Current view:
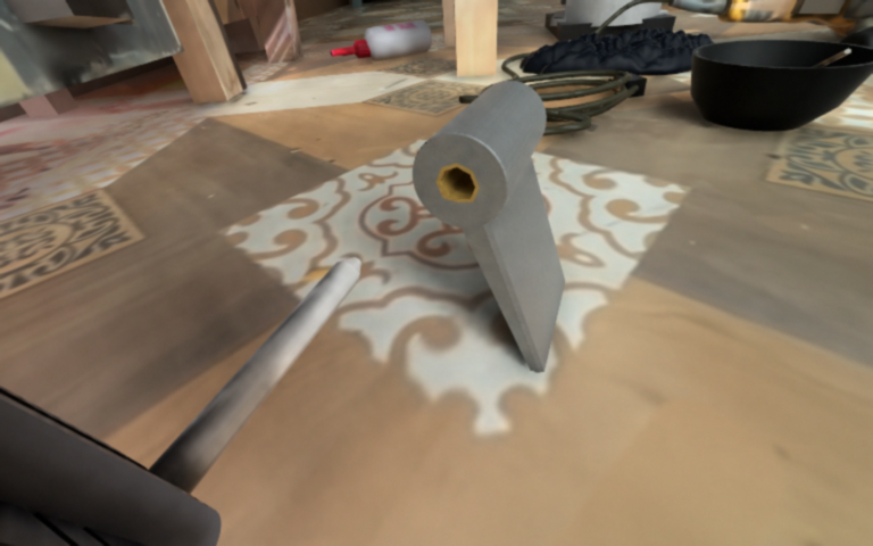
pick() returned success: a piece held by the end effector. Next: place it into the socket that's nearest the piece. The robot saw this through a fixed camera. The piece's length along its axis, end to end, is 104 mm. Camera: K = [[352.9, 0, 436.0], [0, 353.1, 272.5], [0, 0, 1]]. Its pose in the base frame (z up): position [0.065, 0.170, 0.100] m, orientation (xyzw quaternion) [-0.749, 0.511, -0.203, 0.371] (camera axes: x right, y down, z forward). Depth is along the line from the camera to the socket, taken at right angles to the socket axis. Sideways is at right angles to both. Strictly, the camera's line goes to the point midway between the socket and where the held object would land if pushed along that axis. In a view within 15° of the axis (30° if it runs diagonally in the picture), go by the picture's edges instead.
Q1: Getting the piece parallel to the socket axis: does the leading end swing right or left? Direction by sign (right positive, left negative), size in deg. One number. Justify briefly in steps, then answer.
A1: Leading end at (356, 261)
30 mm back along its center line: (238, 401)
If it were straight, that would be at (231, 395)
The difference has a component of 8.4 px right
At about 7.66 px/mm, that's 8.4 / 7.66 = 1.1 mm
Its back end leans asin(1.1 / 30) = 2° that way, so its leading end points left
=> 2
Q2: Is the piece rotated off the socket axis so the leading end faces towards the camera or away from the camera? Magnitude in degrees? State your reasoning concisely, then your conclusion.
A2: If it were straight, the piece would be seen about 53° from end-on
It's seen about 55° from end-on
Its back end leans 55 - 53 = 2° away from the camera, so its leading end points towards the camera
=> Towards, 2°
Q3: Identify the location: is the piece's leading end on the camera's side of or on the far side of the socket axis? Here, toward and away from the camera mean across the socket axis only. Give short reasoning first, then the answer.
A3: Leading end at (356, 261), socket at (457, 185)
Gap along the axis ≈ 28.8 mm
Pushed straight in, it lands at (421, 191)
Its miss has a component of 29.4 px away from the camera
Scale that way ≈ 3.45 px/mm
Offset = 29.4 / 3.45 = 8.5 mm
=> Far side
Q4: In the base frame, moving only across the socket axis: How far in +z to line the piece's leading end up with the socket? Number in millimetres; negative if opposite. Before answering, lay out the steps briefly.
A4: Move right ≈ 5.4 mm, along [0.00, -0.76, -0.65]
Move away from the camera ≈ -8.5 mm, along [0.00, 0.65, -0.76]
z: 5.4 × -0.65 + -8.5 × -0.76 = 2.9 mm
=> 2.9
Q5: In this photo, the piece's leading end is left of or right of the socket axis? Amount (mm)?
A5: Left, 5.4 mm
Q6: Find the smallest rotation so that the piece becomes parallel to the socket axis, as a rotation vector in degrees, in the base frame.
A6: [0, 3, 0]
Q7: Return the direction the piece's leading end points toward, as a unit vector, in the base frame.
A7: [1.00, 0.01, 0.05]
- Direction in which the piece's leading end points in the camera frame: [0.39, -0.65, 0.65]
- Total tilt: 3°
